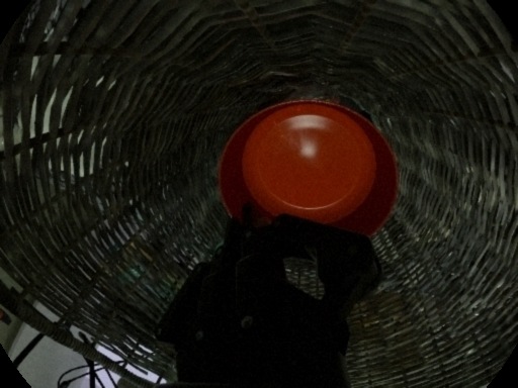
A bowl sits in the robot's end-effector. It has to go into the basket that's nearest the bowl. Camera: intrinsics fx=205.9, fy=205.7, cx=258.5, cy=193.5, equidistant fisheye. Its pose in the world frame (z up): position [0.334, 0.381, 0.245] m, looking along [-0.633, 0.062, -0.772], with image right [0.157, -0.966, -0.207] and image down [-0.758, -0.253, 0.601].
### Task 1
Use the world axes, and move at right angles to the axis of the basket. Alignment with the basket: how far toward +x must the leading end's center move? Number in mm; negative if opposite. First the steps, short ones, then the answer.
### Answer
Move to the right ≈ 0.3 mm, along [0.28, -0.96, 0.00]
Move away from the viewer ≈ 31.7 mm, along [-0.96, -0.28, 0.00]
x: 0.3 × 0.28 + 31.7 × -0.96 = -30.3 mm
Answer: -30.3

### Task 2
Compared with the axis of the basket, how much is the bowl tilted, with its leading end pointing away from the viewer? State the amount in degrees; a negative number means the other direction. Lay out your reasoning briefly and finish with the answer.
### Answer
If it were straight, the bowl would be seen about 29° from end-on
It's seen about 26° from end-on
Its back end leans 29 - 26 = 3° toward the viewer, so its leading end points away from the viewer
Answer: +3

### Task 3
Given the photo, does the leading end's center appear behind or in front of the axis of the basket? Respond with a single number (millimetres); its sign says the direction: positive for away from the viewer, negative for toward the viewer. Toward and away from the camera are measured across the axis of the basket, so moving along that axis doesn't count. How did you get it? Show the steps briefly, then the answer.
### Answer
Leading end at [309, 165], basket at [309, 192]
Gap along the axis ≈ 6.8 mm
Pushed straight in, it lands at [309, 161]
Its miss has a component of 30.7 px toward the viewer
Scale that way ≈ 0.97 px/mm
Offset = 30.7 / 0.97 = 31.6 mm
Answer: -31.6

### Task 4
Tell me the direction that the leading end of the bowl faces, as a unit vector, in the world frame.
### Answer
[-0.06, -0.03, -1.00]

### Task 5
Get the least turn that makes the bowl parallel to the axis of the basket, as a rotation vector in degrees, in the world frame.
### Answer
[2, -3, 0]

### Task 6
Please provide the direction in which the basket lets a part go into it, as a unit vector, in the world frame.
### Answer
[0.00, 0.00, -1.00]
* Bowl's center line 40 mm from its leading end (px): [307, 193]
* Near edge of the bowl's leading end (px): [308, 108]
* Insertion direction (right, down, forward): [0.21, -0.60, 0.77]
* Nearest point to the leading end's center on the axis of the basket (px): [308, 197]
